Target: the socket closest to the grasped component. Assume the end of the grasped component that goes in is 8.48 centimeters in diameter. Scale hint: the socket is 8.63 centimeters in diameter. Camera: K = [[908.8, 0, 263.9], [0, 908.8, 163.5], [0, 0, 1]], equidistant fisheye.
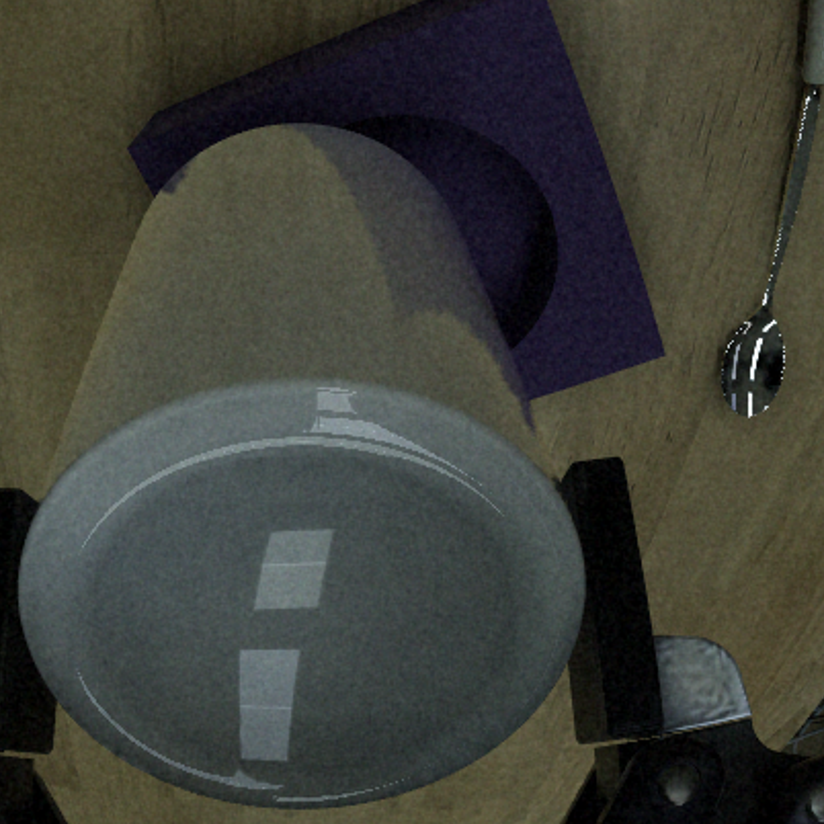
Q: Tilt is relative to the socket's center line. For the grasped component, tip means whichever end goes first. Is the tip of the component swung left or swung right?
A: It's swung left.
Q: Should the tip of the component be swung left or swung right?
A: It should be swung right.
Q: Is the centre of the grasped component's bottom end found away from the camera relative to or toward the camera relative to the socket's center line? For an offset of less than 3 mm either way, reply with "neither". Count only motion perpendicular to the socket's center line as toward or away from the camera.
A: toward
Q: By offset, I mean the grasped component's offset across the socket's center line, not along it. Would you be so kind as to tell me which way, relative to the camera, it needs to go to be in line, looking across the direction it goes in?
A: Away from the camera
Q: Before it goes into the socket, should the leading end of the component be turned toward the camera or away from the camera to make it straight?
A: toward
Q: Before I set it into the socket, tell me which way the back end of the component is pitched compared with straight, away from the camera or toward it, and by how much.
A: Toward the camera by 14°
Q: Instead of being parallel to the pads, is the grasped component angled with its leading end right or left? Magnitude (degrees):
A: left, 3°
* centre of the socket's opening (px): (404, 261)
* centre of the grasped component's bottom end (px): (299, 294)
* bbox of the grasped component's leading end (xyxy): [129, 123, 467, 445]
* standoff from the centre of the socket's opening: 31.5 mm
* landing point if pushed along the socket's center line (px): (314, 234)
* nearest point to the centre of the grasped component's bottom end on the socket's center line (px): (400, 324)
